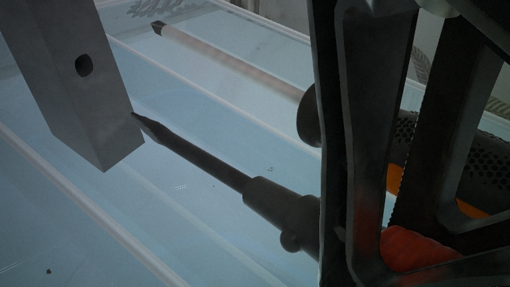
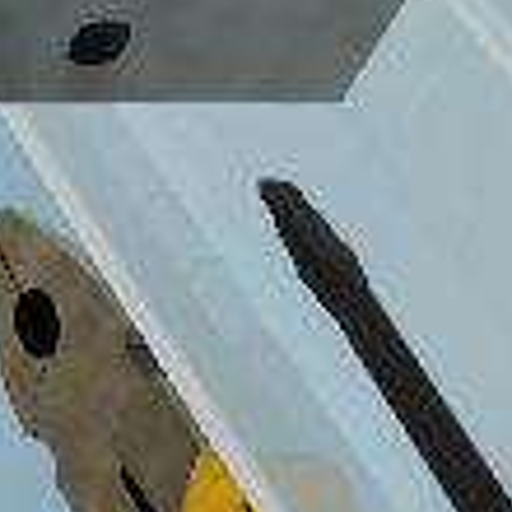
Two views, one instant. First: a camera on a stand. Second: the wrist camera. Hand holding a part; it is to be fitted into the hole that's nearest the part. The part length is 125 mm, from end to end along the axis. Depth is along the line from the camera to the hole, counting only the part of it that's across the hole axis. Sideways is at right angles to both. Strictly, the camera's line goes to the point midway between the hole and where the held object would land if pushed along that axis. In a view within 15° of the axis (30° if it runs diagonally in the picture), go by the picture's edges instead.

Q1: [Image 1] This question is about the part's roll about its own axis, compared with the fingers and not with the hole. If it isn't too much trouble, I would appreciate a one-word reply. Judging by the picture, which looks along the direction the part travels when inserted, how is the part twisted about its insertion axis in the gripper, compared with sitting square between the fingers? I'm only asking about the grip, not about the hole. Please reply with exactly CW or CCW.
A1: CCW
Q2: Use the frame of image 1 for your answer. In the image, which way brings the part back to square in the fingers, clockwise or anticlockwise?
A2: clockwise
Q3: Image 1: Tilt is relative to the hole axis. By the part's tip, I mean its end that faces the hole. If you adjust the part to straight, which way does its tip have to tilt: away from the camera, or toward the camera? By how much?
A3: Toward the camera, 5 degrees
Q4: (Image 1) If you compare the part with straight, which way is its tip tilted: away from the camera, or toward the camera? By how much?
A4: Away from the camera, 5 degrees
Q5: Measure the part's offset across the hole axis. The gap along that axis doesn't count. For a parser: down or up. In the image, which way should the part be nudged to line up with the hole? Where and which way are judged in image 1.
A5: up
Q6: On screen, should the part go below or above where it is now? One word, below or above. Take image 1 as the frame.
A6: above
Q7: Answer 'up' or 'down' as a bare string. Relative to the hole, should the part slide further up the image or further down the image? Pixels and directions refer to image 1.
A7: up
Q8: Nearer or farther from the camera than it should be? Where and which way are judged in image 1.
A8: farther
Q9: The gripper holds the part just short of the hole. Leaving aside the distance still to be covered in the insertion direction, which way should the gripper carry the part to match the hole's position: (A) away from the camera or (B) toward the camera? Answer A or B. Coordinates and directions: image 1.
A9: B
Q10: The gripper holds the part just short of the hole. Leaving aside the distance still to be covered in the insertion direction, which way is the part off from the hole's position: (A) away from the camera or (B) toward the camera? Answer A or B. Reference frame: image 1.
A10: A
